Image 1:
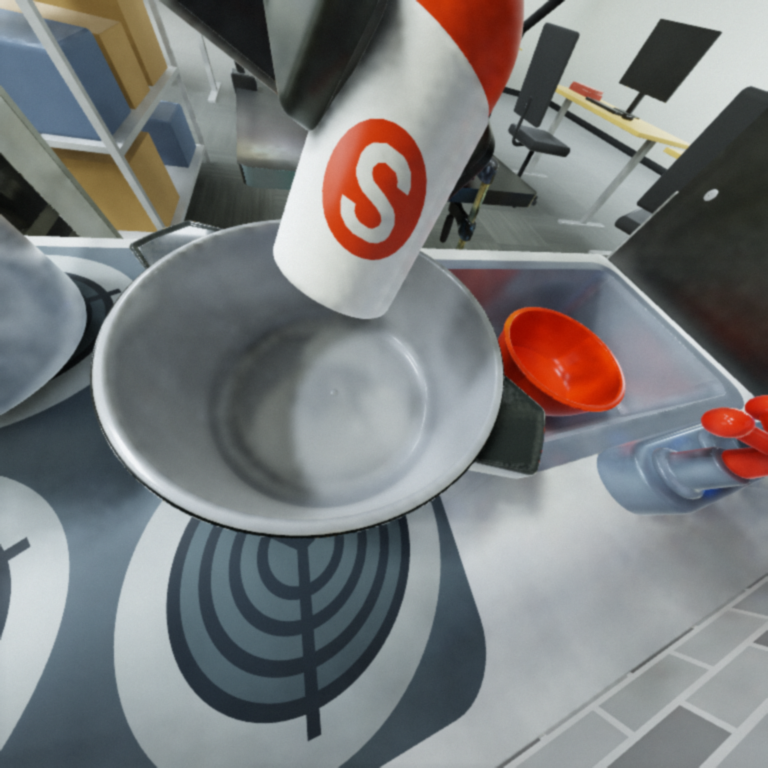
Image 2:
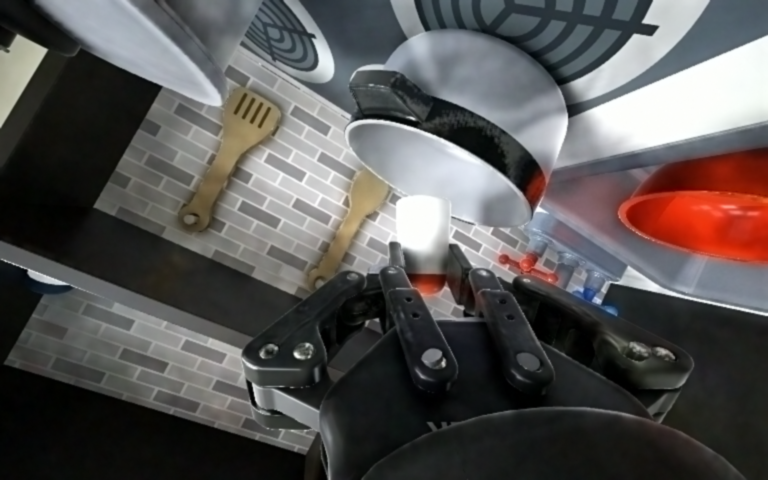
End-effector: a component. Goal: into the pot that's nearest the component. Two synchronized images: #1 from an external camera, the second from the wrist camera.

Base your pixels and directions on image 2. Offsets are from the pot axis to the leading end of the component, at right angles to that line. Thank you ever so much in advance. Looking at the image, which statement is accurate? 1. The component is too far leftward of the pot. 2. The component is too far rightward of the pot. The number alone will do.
2
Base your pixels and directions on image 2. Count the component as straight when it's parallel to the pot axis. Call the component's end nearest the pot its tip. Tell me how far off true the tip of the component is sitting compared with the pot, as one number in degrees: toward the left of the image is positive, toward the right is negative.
26°
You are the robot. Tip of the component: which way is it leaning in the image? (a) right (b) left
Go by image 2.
b
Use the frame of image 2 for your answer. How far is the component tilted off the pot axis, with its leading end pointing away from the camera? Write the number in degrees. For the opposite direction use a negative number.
+3
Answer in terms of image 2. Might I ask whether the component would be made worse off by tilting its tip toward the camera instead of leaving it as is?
No
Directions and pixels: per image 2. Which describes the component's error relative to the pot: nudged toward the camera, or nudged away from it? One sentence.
It's nudged toward the camera.
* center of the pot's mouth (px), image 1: [333, 318]
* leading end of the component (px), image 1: [334, 284]
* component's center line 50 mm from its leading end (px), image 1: [445, 25]
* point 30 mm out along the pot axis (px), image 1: [332, 223]
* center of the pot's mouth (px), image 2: [430, 184]
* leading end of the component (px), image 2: [423, 201]
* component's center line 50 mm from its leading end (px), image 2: [422, 281]
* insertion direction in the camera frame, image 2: [0.46, -0.89, 0.04]
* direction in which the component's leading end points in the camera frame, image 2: [0.03, -0.99, 0.11]
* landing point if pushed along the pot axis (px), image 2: [432, 184]
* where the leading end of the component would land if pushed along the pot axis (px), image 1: [334, 315]
